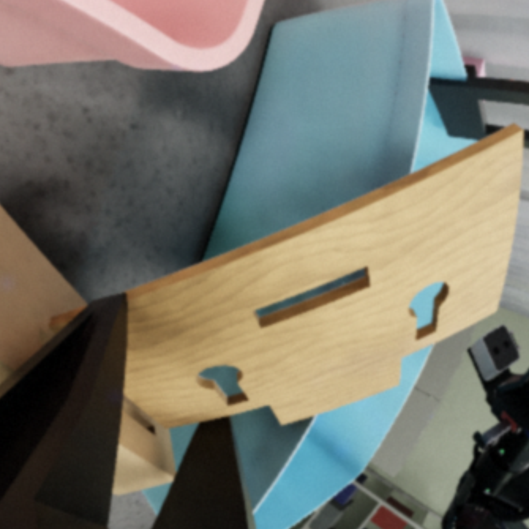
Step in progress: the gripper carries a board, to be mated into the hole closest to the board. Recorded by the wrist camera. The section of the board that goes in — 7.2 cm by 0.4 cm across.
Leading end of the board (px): (117, 384)
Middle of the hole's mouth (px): (107, 393)
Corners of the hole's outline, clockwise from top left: (39, 327), (154, 425), (155, 435), (38, 340)
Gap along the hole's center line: 0.4 cm
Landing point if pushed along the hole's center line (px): (107, 387)

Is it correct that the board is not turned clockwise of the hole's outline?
No

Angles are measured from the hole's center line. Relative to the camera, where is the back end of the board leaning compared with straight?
Toward the camera

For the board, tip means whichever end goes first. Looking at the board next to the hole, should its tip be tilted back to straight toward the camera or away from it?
Its tip should be tilted back toward the camera.

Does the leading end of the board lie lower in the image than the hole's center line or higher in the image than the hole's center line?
Higher

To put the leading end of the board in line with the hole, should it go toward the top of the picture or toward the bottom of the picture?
Down

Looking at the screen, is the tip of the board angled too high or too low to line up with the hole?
Too high

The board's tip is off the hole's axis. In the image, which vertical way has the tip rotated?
Up
